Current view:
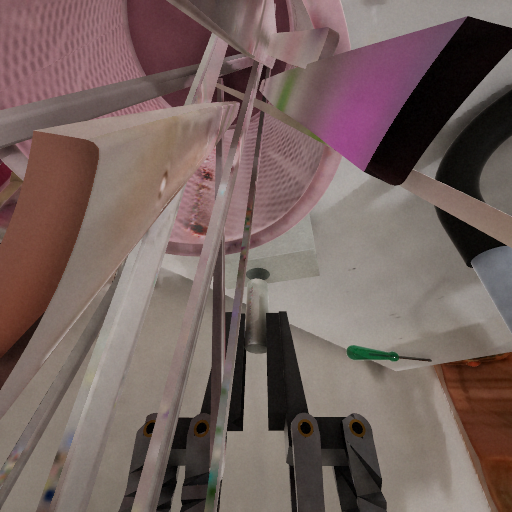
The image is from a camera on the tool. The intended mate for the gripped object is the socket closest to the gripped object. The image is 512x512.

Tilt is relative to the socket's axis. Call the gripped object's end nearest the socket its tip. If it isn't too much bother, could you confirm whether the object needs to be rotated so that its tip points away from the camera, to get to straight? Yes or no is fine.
No
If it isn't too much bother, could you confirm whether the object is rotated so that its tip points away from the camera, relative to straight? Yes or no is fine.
Yes
